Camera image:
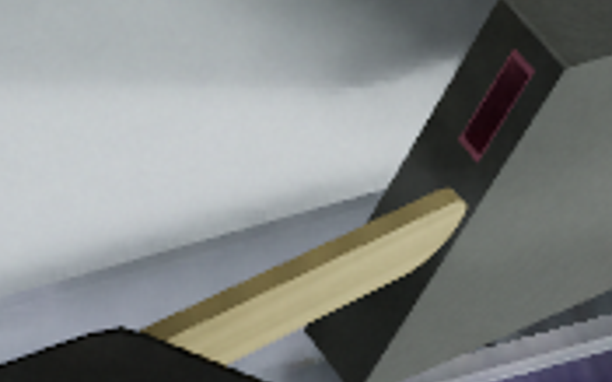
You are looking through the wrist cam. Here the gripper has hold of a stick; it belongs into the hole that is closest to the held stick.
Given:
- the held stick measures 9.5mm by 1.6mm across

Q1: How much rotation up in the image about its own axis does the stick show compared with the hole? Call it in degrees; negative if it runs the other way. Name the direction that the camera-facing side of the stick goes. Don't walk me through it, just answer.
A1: -1
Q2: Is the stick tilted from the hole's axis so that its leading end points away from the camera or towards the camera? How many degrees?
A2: Away, 2 deg
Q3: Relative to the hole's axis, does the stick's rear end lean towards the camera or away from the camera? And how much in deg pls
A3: Towards, 2 deg
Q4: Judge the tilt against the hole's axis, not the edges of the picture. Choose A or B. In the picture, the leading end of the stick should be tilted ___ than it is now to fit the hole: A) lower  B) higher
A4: A
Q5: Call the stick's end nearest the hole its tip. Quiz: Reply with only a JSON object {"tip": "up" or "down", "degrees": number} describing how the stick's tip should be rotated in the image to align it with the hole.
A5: {"tip": "down", "degrees": 4}
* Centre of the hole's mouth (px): (495, 106)
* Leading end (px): (451, 218)
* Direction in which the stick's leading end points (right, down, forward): [0.62, -0.26, 0.74]
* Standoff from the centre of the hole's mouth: 0.81 cm
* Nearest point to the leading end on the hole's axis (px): (432, 125)
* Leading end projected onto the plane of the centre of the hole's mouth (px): (513, 195)
